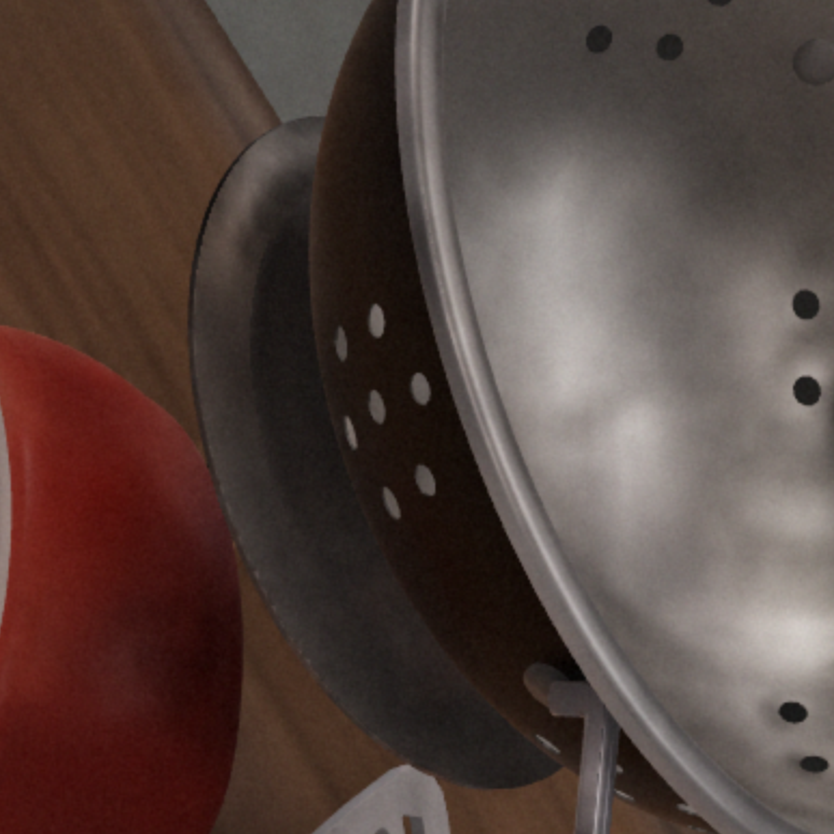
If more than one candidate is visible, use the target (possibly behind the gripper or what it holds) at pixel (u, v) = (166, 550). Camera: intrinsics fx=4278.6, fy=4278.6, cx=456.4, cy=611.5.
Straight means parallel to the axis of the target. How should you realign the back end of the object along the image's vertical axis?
Tilt it up
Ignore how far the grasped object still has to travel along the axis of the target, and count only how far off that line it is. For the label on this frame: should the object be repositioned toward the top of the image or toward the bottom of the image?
Top
